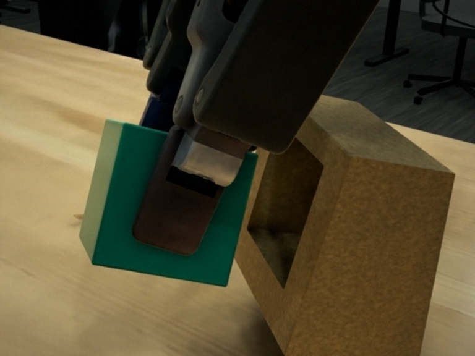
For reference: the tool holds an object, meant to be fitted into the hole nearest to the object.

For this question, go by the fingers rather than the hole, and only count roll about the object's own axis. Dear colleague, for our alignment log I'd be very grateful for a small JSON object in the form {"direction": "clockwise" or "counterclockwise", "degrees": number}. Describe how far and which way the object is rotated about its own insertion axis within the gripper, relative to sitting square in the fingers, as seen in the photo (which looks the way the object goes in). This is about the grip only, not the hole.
{"direction": "counterclockwise", "degrees": 10}
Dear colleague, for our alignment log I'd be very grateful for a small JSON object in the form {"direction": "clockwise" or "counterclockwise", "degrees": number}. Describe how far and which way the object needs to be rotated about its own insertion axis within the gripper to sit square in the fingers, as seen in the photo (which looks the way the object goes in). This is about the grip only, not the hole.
{"direction": "clockwise", "degrees": 10}
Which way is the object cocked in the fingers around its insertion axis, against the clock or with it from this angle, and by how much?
Against the clock, 10°
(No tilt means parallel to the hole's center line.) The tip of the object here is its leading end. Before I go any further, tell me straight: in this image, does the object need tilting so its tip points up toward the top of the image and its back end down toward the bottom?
Yes
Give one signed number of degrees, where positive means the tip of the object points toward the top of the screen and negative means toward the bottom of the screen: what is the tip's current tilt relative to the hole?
-4
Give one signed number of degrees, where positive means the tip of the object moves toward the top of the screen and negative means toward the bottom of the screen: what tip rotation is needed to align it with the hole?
4
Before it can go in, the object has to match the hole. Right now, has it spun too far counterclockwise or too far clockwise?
counterclockwise
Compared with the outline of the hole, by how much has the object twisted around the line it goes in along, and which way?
Anticlockwise, 16°.
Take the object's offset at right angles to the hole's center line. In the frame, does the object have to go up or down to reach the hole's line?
It has to go up in the frame.
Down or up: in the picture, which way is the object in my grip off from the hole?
down
